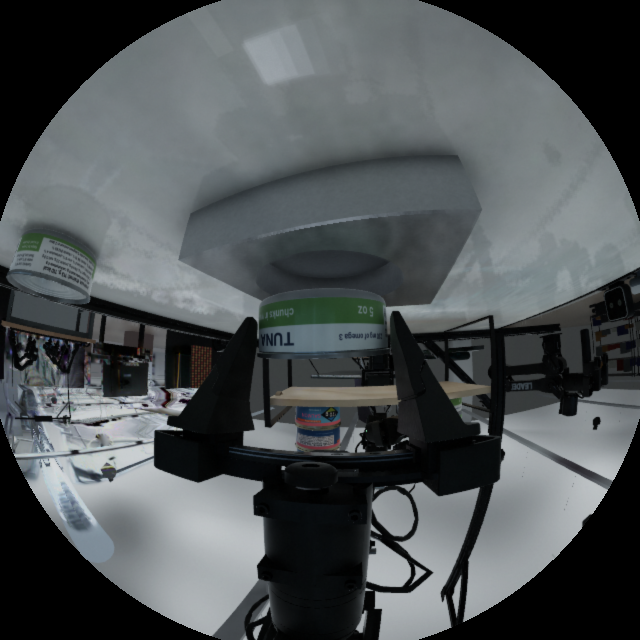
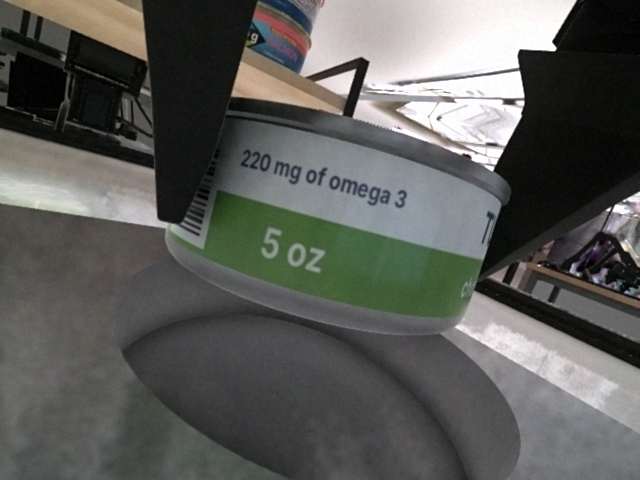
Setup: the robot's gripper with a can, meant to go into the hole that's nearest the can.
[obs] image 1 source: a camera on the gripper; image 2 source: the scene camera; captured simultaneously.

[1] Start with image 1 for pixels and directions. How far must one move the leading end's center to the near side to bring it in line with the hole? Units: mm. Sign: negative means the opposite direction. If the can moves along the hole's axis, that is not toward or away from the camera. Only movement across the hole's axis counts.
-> 21.0

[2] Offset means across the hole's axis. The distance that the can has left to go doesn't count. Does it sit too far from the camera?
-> Yes.

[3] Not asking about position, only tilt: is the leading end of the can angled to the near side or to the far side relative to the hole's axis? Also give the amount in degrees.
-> 5 degrees to the near side

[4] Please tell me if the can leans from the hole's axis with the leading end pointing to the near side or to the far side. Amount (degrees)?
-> 5 degrees to the near side

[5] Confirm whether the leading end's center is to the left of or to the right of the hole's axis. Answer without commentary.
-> left

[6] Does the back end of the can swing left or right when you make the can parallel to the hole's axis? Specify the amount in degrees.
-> 2 degrees left
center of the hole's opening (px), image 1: [329, 284]
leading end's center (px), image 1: [322, 301]
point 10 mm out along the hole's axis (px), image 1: [329, 301]
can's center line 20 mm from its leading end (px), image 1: [322, 331]
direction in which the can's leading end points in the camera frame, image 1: [-0.03, -0.99, 0.11]
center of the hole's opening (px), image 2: [322, 323]
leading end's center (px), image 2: [313, 276]
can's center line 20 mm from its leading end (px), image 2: [331, 210]
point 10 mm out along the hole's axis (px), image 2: [336, 285]
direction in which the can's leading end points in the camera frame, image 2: [-0.26, 0.96, 0.10]
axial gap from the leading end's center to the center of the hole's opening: 4.6 mm
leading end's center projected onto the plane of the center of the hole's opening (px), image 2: [308, 290]
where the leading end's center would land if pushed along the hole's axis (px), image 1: [321, 295]
